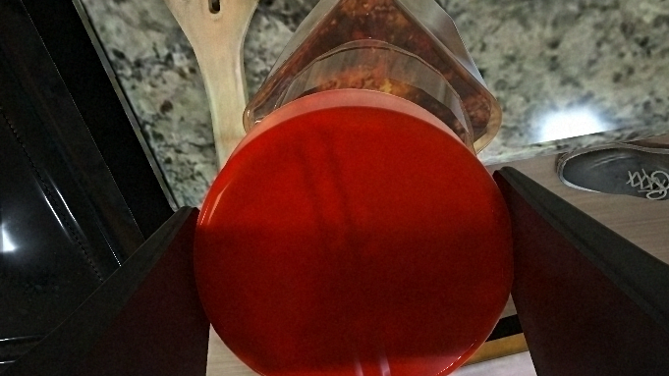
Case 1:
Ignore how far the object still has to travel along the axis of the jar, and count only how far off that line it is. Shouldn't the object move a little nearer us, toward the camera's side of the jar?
Yes
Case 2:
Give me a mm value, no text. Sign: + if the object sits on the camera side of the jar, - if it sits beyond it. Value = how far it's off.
-2.7
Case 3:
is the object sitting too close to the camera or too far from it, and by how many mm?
too far from the camera, 2.7 mm
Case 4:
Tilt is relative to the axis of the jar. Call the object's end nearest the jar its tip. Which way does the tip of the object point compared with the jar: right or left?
Left
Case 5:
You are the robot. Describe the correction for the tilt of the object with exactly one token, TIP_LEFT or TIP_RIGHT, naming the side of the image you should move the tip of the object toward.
TIP_RIGHT
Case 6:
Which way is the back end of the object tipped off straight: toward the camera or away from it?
The back end is tipped toward the camera.
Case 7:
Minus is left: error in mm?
-2.4 mm
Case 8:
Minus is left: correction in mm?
2.4 mm
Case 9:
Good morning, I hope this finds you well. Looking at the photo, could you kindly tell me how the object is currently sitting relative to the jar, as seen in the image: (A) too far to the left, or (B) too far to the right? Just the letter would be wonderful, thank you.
A
